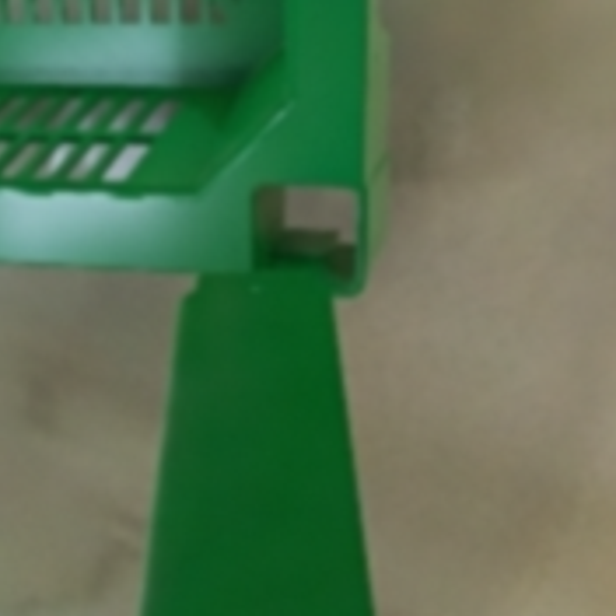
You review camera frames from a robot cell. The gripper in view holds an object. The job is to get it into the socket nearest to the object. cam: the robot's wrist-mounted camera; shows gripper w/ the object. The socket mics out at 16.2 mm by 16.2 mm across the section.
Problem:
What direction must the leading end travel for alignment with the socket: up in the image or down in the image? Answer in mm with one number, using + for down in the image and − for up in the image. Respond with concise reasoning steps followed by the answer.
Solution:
Leading end at (254, 325), socket at (304, 237)
Gap along the axis ≈ 35.3 mm
Pushed straight in, it lands at (302, 252)
Its miss has a component of 15.3 px down in the image
Scale that way ≈ 6.2 px/mm
Offset = 15.3 / 6.2 = 2.5 mm
=> -2.5

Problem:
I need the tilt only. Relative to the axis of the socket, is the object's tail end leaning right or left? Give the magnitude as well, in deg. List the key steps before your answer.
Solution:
Leading end at (254, 325)
50 mm back along its center line: (254, 510)
If it were straight, that would be at (153, 479)
The difference has a component of 100.4 px right
At about 9.57 px/mm, that's 100.4 / 9.57 = 10.5 mm
Its tail end leans asin(10.5 / 50) = 12° that way, so its leading end points left
=> Right, 12 deg

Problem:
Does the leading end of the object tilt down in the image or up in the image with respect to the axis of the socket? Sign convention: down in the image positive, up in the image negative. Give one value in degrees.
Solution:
-3
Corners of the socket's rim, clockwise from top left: (253, 184), (358, 188), (355, 290), (253, 284)
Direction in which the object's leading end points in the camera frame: [0.11, -0.40, 0.91]
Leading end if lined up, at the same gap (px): (256, 307)
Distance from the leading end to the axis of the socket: 2.5 mm
